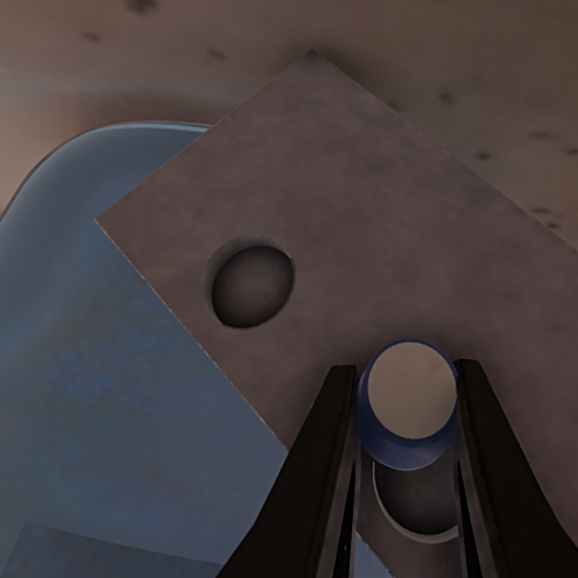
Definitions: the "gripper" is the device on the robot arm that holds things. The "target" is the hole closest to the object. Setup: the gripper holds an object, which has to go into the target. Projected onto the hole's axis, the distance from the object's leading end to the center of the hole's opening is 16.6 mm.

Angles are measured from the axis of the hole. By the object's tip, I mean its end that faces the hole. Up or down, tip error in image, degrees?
Down 10°
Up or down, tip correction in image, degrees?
Up 10°
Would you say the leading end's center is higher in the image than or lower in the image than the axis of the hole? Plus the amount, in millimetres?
higher, 11.0 mm
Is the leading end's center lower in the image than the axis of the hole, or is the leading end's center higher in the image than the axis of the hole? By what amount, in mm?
higher, 11.0 mm
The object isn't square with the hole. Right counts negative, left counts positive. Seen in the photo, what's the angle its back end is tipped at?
-4°
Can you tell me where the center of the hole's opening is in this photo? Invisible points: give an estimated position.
(429, 472)
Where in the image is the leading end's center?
(404, 409)
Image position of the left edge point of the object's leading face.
(352, 408)
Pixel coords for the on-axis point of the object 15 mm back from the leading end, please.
(411, 388)
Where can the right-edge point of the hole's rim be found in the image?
(485, 472)
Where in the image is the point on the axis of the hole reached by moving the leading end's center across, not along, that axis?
(435, 478)
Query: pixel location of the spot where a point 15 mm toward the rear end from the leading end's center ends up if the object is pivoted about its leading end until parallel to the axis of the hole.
(407, 405)
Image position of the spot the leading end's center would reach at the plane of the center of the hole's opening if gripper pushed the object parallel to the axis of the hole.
(402, 412)
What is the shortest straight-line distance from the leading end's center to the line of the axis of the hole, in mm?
12.3 mm
